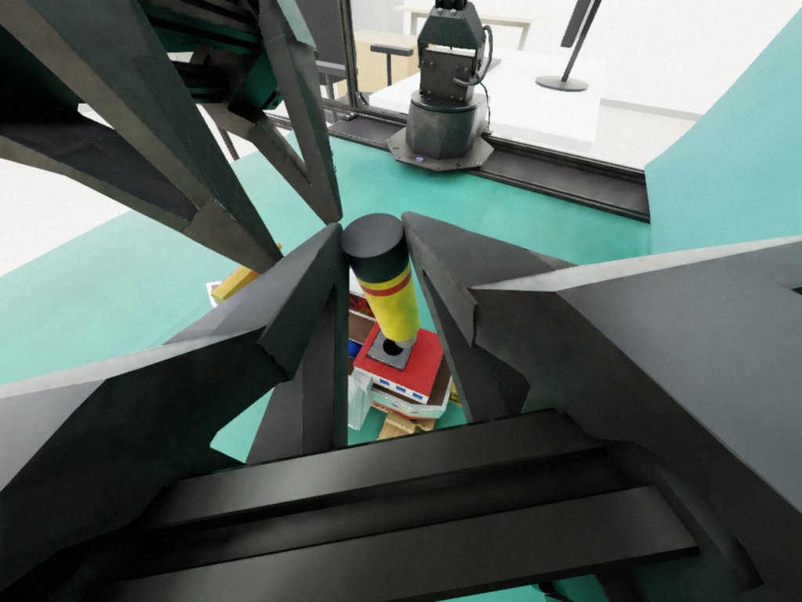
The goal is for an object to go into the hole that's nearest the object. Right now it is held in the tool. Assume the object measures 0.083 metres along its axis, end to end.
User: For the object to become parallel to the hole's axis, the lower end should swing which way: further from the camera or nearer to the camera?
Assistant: Nearer
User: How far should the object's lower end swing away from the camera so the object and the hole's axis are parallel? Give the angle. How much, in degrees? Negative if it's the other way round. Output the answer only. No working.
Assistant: -2
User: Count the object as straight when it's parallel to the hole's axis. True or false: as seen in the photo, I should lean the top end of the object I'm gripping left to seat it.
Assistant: False
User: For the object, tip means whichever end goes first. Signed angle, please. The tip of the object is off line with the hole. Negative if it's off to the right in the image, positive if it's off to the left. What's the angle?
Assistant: -10°
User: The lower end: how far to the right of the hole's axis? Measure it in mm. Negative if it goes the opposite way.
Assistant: +8.0
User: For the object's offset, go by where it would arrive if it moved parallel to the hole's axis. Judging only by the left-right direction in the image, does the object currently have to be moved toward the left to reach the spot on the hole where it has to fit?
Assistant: Yes
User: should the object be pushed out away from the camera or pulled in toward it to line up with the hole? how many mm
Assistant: pushed out away from the camera, 4.8 mm
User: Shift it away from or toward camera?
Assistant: Away
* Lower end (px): [406, 339]
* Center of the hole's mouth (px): [393, 345]
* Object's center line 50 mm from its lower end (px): [390, 291]
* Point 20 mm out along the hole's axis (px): [393, 331]
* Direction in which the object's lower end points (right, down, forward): [0.16, 0.56, 0.82]
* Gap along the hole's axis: 19.8 mm
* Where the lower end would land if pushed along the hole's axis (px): [404, 352]
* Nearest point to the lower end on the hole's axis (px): [393, 332]
